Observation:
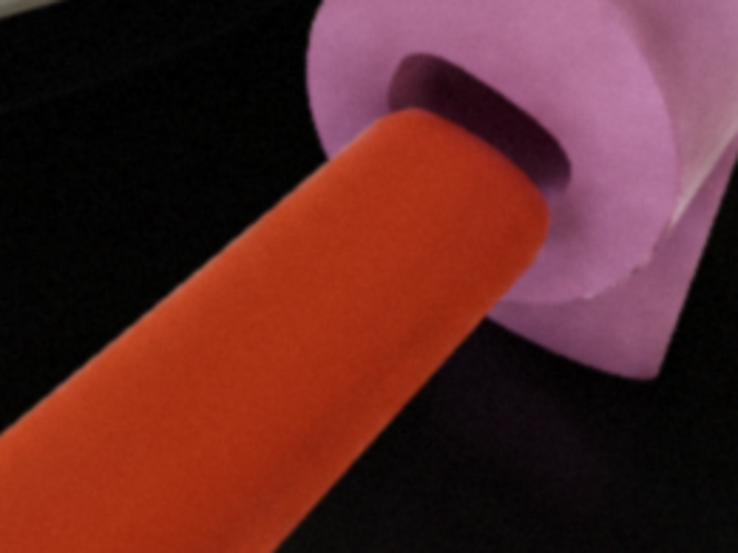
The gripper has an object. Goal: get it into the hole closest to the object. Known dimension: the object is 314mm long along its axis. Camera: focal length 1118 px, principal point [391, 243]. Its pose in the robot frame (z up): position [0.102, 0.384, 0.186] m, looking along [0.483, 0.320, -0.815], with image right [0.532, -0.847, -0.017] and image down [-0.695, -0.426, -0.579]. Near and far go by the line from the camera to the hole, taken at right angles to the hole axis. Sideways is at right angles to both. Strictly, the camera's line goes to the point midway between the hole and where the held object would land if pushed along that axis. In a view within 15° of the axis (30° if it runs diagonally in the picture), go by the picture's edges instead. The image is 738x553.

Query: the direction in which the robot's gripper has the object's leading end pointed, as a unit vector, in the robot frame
[0.95, 0.01, -0.32]
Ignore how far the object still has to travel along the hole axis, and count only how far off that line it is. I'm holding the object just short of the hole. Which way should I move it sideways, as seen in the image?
Left.
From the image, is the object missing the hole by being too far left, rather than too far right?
No
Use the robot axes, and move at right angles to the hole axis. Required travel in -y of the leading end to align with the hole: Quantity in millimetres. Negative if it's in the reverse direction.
-2.2
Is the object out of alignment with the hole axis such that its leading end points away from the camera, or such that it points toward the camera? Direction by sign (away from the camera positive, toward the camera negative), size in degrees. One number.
4
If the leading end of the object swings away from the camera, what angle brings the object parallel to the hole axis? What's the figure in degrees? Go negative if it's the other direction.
-4
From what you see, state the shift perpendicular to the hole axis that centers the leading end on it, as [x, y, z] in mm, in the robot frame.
[0.1, 2.2, 0.3]
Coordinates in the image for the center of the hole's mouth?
[476, 134]
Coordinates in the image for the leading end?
[483, 164]
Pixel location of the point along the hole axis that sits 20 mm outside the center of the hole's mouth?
[346, 265]
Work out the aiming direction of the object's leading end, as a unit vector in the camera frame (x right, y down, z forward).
[0.50, -0.48, 0.72]
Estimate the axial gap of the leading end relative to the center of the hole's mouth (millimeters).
2.8 mm
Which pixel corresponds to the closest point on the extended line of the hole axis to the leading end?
[460, 150]
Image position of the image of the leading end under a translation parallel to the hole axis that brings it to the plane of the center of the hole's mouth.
[498, 148]
